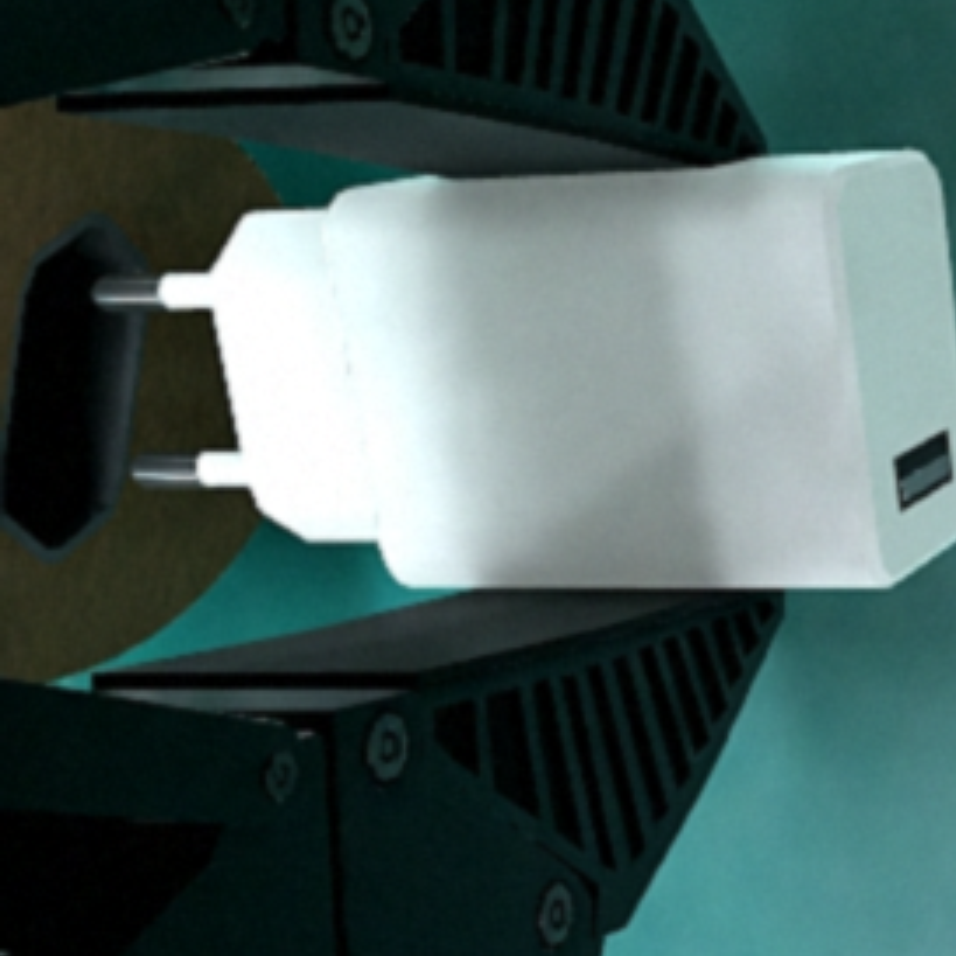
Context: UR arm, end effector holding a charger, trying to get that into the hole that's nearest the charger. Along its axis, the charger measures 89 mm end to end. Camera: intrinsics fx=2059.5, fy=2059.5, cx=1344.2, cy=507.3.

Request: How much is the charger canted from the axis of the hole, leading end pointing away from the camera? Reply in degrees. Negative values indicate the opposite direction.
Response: -1
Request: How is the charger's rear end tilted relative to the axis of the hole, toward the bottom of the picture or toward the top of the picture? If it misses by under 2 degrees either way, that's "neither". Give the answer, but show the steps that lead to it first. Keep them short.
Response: Leading end at (117, 382)
50 mm back along its center line: (544, 373)
If it were straight, that would be at (513, 496)
The difference has a component of 127.9 px toward the top of the picture
At about 10.21 px/mm, that's 127.9 / 10.21 = 12.5 mm
Its rear end leans asin(12.5 / 50) = 14° that way, so its leading end points toward the bottom of the picture
Answer: up
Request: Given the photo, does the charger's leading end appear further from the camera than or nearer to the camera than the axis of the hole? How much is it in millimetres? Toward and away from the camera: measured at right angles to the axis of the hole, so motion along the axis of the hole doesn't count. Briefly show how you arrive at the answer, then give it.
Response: Leading end at (117, 382), hole at (74, 389)
Gap along the axis ≈ 5.4 mm
Pushed straight in, it lands at (77, 371)
Its miss has a component of 4.2 px nearer to the camera
Scale that way ≈ 8.13 px/mm
Offset = 4.2 / 8.13 = 0.5 mm
Answer: nearer, 0.5 mm
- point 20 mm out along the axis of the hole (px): (224, 433)
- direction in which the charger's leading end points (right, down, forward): [-0.98, 0.01, 0.22]
